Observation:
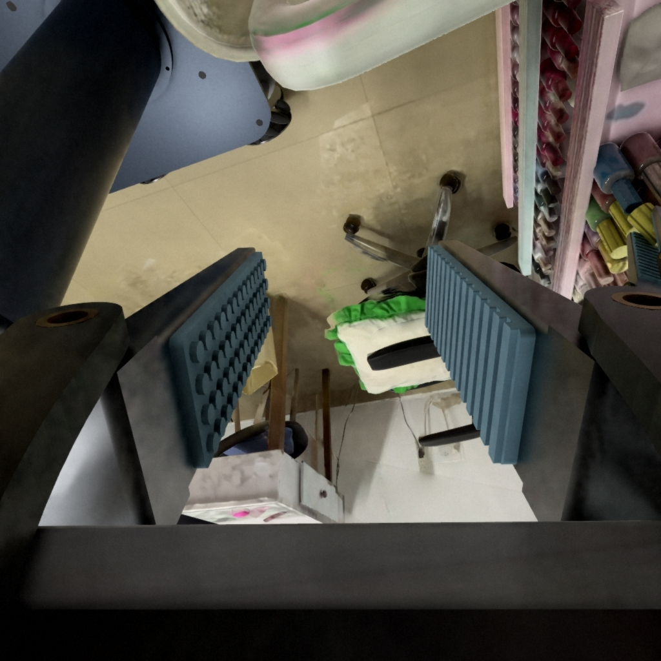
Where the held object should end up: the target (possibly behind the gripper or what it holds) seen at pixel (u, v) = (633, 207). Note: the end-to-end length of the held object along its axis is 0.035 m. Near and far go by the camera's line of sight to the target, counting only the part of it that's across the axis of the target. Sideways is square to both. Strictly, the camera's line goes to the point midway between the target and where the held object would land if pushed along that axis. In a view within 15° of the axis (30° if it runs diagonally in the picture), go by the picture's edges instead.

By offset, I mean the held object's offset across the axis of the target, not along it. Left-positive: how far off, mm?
-2 mm
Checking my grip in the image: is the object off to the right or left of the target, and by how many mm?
Right, 2 mm
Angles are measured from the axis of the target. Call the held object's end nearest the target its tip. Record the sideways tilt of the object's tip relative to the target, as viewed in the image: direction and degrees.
Left, 11°
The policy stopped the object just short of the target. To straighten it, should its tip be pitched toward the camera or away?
Its tip should be pitched away from the camera.
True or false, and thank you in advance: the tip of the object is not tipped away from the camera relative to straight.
True
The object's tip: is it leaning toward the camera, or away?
toward
